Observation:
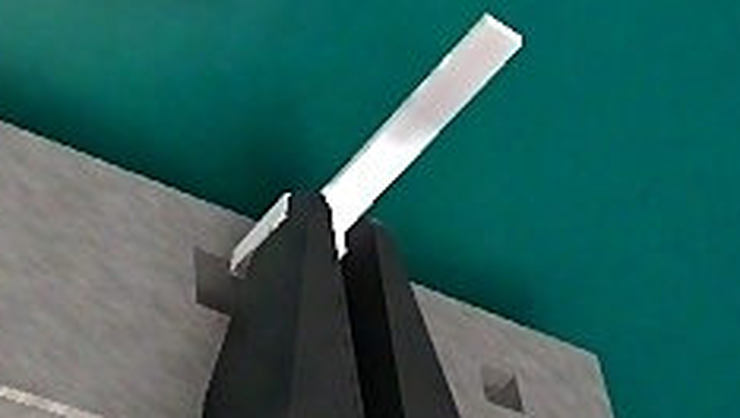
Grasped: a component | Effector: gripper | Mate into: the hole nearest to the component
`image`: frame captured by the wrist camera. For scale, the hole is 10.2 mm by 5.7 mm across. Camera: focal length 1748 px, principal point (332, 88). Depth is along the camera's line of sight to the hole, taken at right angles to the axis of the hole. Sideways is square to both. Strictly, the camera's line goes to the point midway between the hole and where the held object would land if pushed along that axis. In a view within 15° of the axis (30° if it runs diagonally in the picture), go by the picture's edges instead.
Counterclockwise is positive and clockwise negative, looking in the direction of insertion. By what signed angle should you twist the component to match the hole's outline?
+12.3°

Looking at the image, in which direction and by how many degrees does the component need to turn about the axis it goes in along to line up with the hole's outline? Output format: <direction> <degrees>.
counterclockwise 12.3

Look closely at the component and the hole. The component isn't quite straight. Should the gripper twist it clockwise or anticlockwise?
anticlockwise

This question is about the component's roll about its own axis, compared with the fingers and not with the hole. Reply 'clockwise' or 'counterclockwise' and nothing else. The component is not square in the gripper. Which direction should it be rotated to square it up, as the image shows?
counterclockwise
